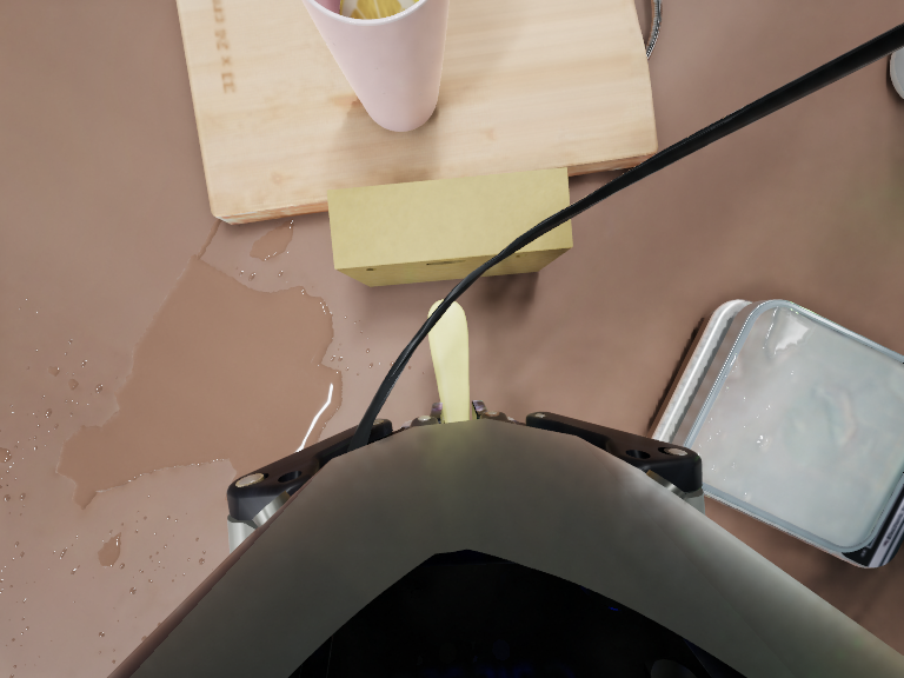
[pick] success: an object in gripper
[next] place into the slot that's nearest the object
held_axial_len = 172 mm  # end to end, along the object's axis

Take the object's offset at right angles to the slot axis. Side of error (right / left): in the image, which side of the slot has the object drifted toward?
Left

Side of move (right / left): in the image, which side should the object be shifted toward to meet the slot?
Right

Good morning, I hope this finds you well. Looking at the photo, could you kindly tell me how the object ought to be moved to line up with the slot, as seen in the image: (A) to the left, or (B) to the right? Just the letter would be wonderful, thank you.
B
